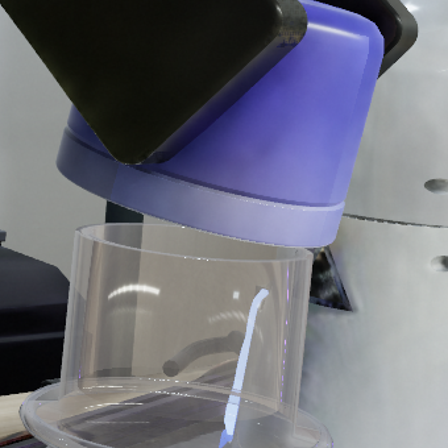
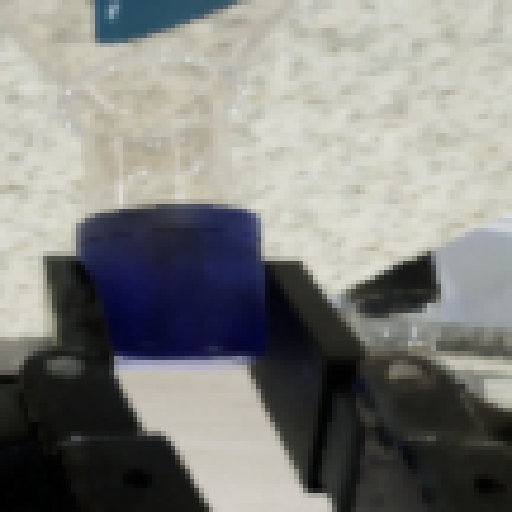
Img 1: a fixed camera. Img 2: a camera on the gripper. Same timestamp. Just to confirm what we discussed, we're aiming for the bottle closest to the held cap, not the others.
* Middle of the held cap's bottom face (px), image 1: (194, 200)
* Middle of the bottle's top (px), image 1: (194, 241)
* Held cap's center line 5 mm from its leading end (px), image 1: (206, 155)
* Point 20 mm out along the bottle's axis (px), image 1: (212, 53)
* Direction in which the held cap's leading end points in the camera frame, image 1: [-0.26, 0.96, 0.09]
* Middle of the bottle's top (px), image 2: (160, 202)
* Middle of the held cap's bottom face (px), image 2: (166, 223)
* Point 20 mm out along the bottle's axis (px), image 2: (170, 315)
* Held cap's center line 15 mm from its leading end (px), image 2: (170, 313)
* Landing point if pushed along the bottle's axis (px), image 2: (164, 200)
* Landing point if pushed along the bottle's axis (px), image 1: (190, 240)

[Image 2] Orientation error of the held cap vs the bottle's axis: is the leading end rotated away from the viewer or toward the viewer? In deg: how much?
10° toward

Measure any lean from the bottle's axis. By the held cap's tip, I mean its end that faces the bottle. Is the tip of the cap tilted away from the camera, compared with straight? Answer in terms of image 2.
No

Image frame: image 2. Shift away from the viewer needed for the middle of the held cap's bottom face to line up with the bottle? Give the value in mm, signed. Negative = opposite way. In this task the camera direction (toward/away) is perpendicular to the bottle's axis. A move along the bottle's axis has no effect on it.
0.5

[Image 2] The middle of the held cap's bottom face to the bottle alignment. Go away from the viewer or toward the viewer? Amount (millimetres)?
0.5 mm away

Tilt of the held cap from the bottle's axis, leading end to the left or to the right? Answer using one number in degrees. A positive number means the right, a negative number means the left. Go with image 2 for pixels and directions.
2

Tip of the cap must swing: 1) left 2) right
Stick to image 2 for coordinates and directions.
1

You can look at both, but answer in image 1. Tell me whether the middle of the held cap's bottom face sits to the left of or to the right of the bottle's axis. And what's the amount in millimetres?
0.4 mm left

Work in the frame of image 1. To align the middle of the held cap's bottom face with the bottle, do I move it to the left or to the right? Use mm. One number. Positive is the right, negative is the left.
0.4
